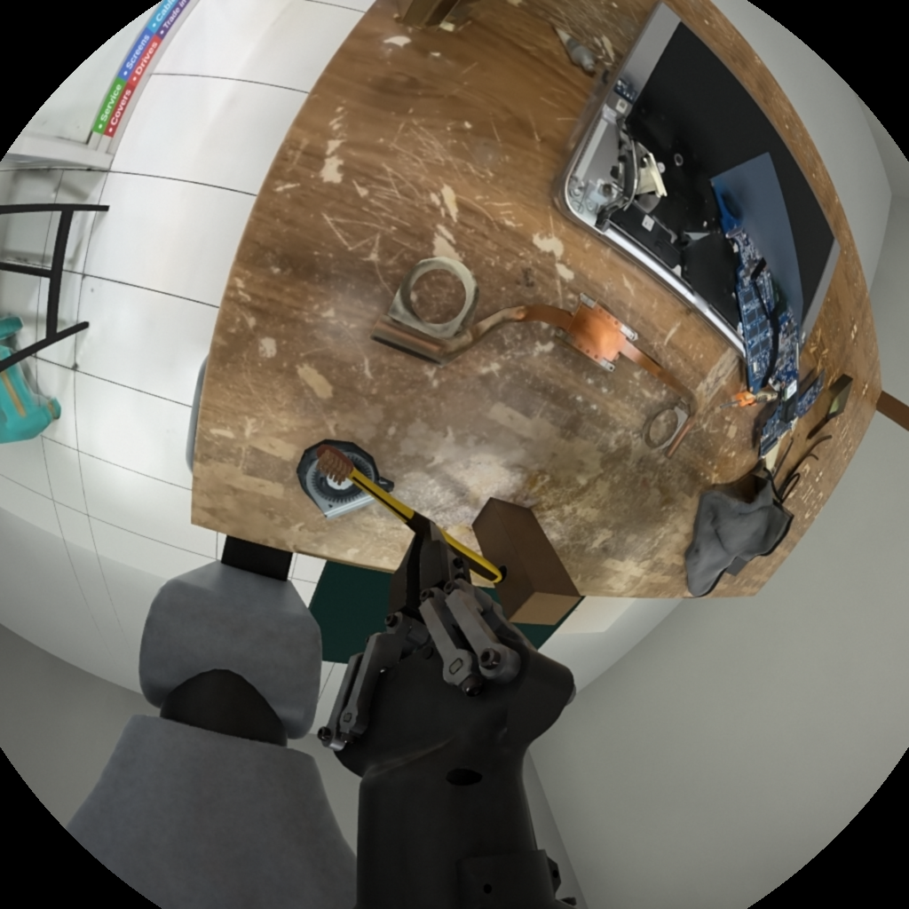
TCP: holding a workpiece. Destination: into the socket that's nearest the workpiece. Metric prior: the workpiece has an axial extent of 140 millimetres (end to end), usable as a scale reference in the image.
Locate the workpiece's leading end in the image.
x=499, y=579

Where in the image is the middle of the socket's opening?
x=501, y=574

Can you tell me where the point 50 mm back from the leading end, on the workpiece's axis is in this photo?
x=446, y=543

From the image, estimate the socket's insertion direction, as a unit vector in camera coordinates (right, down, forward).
[0.86, 0.31, 0.40]

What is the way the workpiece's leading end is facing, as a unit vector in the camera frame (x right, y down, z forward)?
[0.67, 0.60, 0.44]

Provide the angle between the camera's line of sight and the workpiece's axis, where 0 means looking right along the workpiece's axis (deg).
47°

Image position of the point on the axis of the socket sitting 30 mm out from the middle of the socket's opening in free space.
x=462, y=566

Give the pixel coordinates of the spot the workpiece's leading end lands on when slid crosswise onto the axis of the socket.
x=497, y=573

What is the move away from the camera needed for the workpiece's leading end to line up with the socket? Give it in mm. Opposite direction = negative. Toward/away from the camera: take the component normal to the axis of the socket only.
+3.4

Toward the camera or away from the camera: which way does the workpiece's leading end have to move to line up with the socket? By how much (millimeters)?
away, 3.4 mm

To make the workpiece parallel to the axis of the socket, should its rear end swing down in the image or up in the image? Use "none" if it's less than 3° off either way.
down

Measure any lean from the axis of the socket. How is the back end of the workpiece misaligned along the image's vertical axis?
Tilted up

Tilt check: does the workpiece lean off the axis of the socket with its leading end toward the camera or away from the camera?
away

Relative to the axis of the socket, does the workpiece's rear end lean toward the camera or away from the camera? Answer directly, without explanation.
toward
